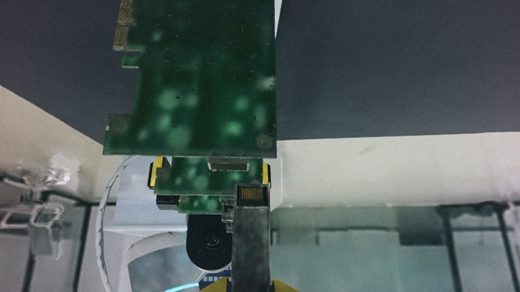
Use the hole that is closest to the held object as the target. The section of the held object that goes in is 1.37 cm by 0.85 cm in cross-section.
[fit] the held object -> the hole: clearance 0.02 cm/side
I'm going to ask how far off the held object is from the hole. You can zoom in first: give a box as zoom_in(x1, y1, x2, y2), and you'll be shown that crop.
zoom_in(140, 82, 350, 292)
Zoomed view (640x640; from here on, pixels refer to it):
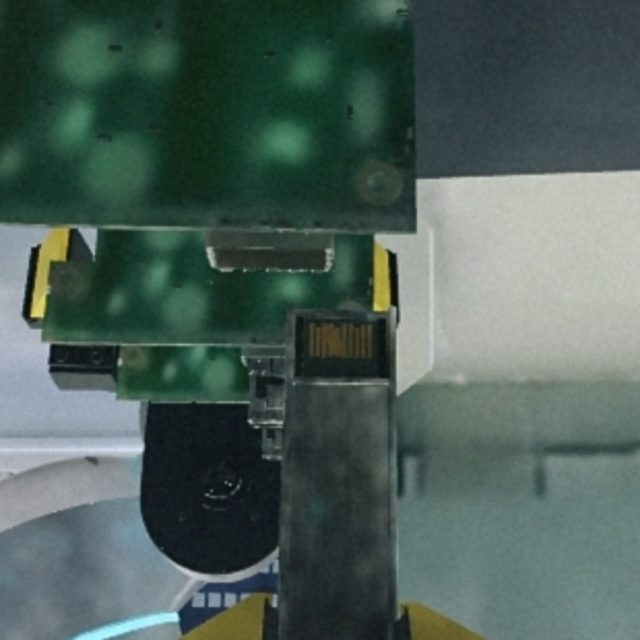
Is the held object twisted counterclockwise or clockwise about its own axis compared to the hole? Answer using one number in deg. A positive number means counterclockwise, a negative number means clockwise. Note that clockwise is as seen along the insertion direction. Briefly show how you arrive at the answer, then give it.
Across its leading end, its midline runs from (286, 305) to (393, 308)
Matched to the hole, that would run from (286, 305) to (393, 307)
So it's rolled about 2° clockwise
Answer: -2
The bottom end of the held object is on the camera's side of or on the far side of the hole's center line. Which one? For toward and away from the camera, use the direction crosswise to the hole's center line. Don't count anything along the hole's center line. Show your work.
Leading end at (340, 306), hole at (270, 259)
Gap along the axis ≈ 5.1 mm
Pushed straight in, it lands at (340, 268)
Its miss has a component of 7.8 px away from the camera
Scale that way ≈ 2.07 px/mm
Offset = 7.8 / 2.07 = 3.8 mm
Answer: Far side
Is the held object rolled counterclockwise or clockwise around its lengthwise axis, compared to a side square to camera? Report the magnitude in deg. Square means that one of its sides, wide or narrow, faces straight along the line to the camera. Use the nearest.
Clockwise, 4°
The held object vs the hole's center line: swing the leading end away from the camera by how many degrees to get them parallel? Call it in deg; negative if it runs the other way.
0
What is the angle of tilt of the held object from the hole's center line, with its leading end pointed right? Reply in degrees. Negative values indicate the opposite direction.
0
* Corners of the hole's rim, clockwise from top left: (211, 247), (327, 249), (326, 270), (217, 268)
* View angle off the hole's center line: 74°
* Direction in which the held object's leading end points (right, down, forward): [0.00, -0.94, 0.34]
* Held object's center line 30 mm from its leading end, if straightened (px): (337, 555)
